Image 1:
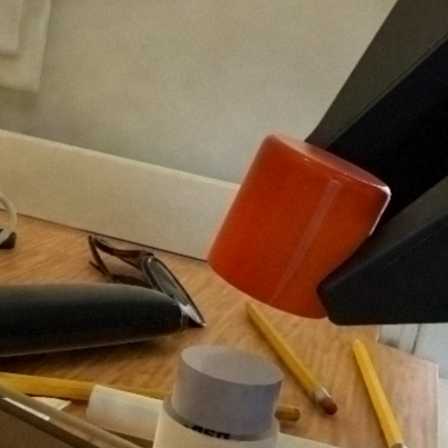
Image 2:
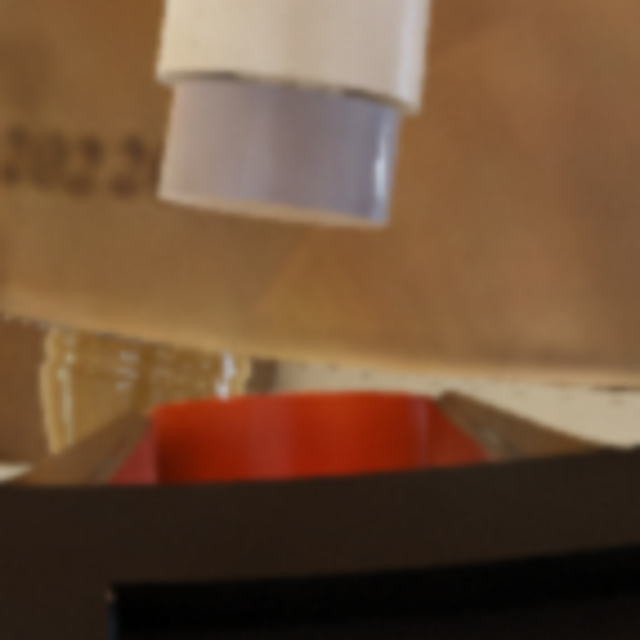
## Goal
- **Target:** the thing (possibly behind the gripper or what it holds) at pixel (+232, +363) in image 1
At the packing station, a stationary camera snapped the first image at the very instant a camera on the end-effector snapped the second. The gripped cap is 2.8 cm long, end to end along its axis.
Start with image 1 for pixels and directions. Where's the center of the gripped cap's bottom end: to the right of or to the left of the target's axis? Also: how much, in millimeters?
3.5 mm right
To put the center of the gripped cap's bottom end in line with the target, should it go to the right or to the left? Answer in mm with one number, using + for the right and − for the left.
-3.5
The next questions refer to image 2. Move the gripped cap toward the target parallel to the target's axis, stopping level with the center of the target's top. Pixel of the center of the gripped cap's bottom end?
(318, 217)
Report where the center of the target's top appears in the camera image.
(272, 212)
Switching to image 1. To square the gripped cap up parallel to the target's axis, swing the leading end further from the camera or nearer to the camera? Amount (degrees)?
1° nearer
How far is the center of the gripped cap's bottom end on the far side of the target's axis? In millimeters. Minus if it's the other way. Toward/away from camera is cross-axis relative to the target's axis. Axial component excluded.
-2.8
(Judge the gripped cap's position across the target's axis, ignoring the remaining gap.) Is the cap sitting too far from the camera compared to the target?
No
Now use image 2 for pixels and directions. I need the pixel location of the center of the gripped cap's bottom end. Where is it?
(290, 407)
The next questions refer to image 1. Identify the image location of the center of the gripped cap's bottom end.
(267, 285)
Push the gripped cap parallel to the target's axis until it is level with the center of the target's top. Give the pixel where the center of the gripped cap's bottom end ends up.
(247, 371)
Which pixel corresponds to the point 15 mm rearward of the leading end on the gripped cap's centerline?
(300, 218)
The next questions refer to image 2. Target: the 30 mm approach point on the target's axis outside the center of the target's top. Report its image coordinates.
(226, 514)
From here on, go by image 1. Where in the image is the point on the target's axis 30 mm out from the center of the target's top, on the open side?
(262, 224)
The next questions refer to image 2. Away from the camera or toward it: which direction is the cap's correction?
Away from the camera.
